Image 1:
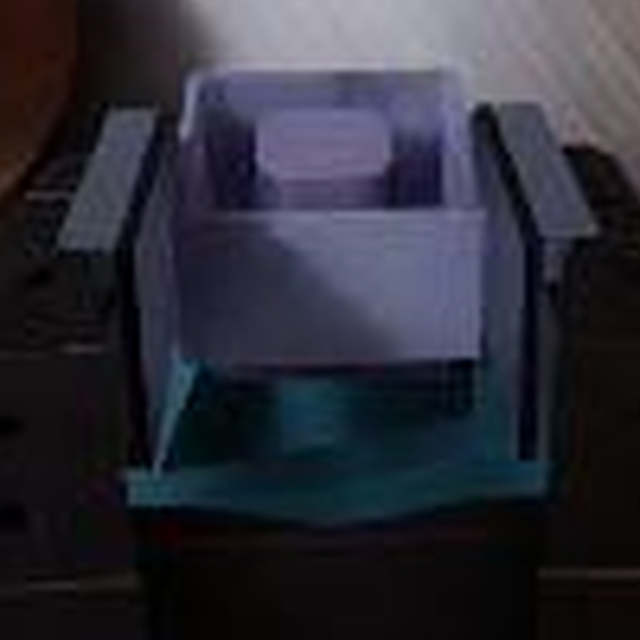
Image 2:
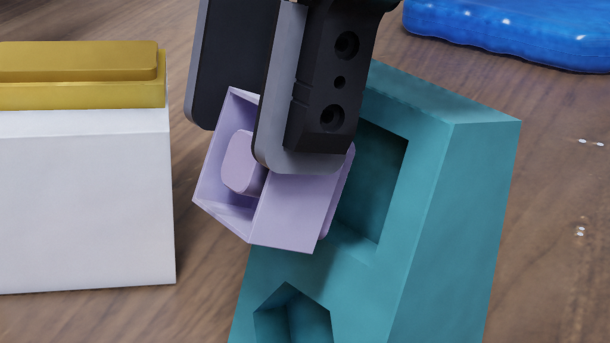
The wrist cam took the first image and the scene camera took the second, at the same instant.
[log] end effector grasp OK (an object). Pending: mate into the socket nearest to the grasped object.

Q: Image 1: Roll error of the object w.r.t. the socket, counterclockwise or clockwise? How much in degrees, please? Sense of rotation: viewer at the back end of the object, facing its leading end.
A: counterclockwise, 4.9 degrees
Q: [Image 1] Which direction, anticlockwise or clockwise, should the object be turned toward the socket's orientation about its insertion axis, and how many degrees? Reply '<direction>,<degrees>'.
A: clockwise,4.9
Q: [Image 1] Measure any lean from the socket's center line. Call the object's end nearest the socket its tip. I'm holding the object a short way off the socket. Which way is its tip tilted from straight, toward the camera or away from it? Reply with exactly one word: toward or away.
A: away
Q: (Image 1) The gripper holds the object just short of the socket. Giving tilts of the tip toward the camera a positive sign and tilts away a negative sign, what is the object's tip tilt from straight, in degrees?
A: -13.1°
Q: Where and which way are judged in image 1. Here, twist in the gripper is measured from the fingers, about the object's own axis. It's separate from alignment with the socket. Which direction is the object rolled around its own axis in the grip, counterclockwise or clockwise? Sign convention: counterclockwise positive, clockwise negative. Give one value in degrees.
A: 0.2
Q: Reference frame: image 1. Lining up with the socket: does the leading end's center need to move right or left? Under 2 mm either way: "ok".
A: left
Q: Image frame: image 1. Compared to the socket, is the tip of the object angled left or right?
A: Left.
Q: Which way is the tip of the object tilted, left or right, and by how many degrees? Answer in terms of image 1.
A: Left, 12.9 degrees
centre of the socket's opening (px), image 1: [327, 367]
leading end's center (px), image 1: [330, 309]
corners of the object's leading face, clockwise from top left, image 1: [221, 247], [434, 242], [455, 377], [210, 383]
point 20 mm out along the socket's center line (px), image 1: [278, 222]
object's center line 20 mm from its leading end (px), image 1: [326, 167]
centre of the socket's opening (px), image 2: [339, 178]
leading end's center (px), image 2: [314, 178]
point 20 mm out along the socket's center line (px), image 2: [286, 184]
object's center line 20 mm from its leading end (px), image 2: [250, 163]
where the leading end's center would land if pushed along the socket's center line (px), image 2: [332, 176]
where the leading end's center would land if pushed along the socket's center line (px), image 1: [347, 361]
